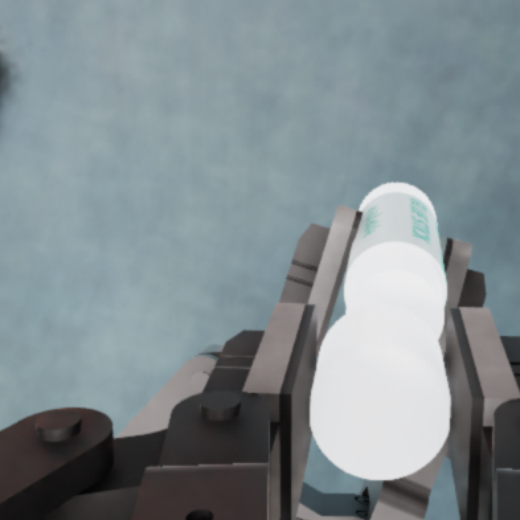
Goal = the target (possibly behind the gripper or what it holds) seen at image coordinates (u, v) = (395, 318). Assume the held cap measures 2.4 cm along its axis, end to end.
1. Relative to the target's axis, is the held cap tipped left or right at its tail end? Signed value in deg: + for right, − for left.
1

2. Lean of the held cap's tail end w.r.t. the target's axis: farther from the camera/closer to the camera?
Closer

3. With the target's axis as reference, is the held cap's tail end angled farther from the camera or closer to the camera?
Closer

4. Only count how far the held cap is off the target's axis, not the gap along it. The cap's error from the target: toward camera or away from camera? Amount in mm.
Away from camera, 3.8 mm.

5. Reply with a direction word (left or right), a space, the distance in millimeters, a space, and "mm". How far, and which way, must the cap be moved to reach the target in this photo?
right 2.6 mm
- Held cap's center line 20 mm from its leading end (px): [380, 404]
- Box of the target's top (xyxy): [345, 270, 444, 364]
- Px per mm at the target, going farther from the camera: 4.7
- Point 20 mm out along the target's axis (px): [394, 356]
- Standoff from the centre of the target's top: 14.7 mm
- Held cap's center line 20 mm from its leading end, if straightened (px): [378, 412]
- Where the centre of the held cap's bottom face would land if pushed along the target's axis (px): [381, 335]
